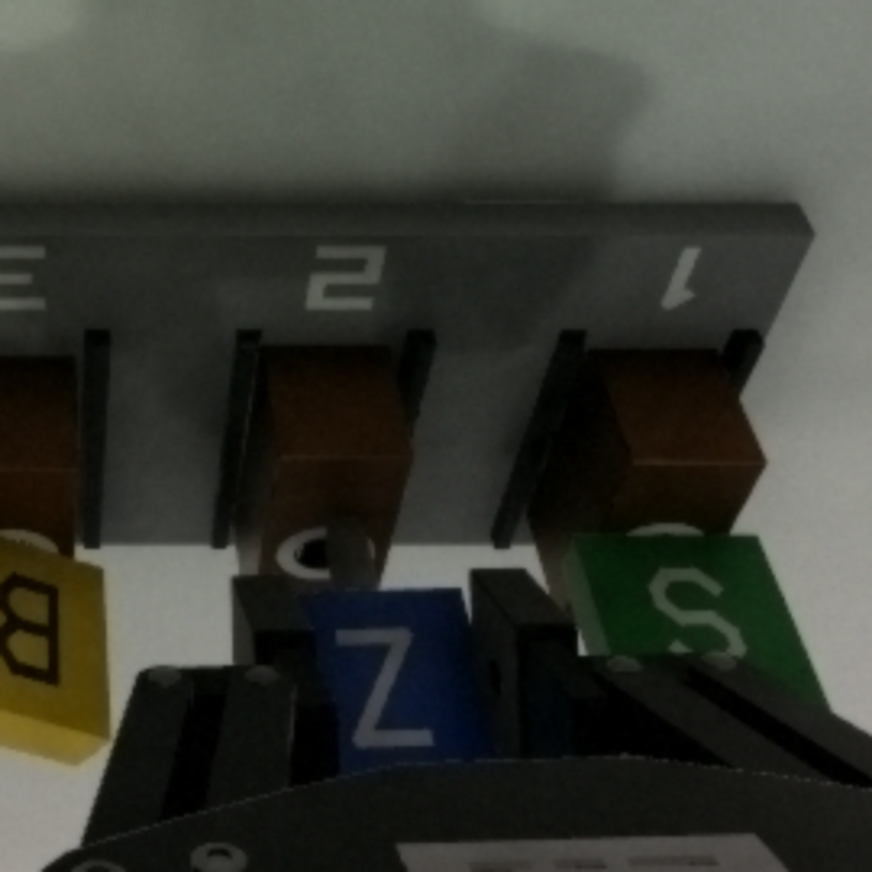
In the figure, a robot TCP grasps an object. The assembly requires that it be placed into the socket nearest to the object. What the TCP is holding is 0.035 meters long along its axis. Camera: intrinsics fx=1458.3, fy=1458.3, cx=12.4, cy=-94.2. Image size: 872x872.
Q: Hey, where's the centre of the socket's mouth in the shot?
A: (325, 553)

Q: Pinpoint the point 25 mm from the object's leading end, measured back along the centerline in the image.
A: (380, 716)

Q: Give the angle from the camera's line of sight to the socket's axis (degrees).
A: 61°

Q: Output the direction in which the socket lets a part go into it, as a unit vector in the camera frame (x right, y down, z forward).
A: [0.01, -0.60, 0.80]

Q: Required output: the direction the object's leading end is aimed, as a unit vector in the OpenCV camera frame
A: [-0.02, -0.66, 0.75]

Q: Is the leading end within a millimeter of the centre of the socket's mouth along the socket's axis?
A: Yes

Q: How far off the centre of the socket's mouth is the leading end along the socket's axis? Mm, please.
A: 0.9 mm

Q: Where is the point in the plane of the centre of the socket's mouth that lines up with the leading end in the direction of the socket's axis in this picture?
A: (341, 516)

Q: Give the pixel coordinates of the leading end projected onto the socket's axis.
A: (326, 559)

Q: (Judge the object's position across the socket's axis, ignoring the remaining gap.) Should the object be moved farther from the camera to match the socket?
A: Yes

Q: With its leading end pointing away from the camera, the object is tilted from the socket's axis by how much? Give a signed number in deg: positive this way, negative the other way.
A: -5

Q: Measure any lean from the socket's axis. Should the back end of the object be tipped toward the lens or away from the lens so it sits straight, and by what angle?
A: Toward the lens, 5°

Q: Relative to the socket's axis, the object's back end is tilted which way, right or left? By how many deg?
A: Right, 1°

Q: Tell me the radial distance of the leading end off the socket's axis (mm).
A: 9.7 mm
